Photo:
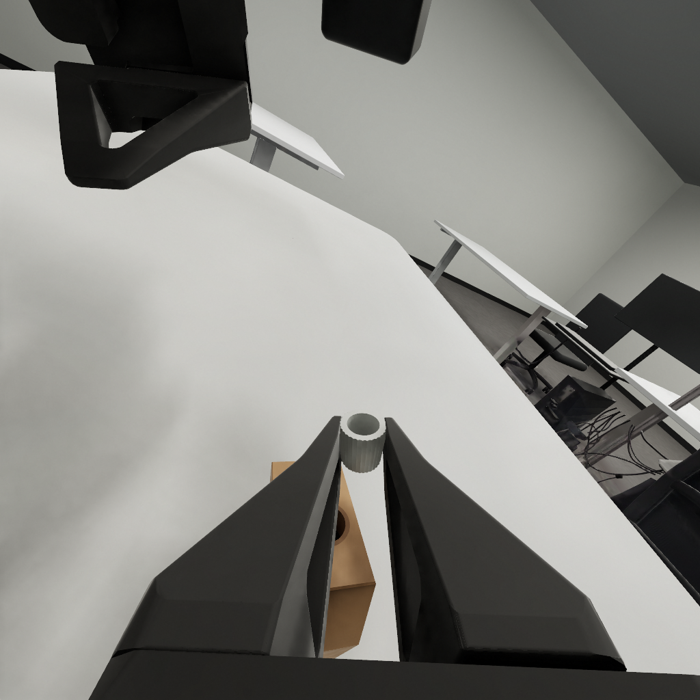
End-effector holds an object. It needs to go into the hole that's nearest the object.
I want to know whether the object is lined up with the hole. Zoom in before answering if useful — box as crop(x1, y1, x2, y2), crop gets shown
crop(220, 410, 420, 610)
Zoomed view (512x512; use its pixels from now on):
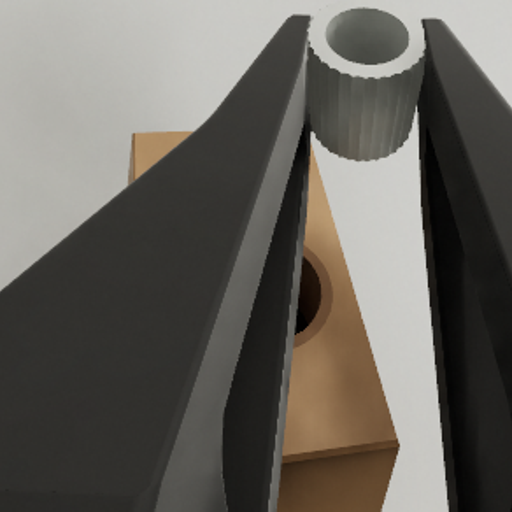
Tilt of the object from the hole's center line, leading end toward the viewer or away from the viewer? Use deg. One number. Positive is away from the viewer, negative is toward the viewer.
8
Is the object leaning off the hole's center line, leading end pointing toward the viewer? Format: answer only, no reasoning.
no
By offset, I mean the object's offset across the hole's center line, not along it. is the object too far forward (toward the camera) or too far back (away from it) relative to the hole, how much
too far back, 9 mm
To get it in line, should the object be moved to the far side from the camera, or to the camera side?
To the camera side, 9 mm.
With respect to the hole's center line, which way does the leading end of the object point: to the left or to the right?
right
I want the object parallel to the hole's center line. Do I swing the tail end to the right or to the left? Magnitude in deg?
right, 6°
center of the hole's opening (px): (263, 287)
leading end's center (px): (360, 123)
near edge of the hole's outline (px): (250, 340)
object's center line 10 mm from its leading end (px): (364, 70)
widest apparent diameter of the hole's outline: 117 px
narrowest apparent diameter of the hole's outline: 101 px
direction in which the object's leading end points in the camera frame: [-0.04, 0.88, 0.47]
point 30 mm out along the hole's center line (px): (295, 114)
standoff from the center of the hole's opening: 24 mm
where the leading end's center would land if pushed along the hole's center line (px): (332, 252)
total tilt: 10°
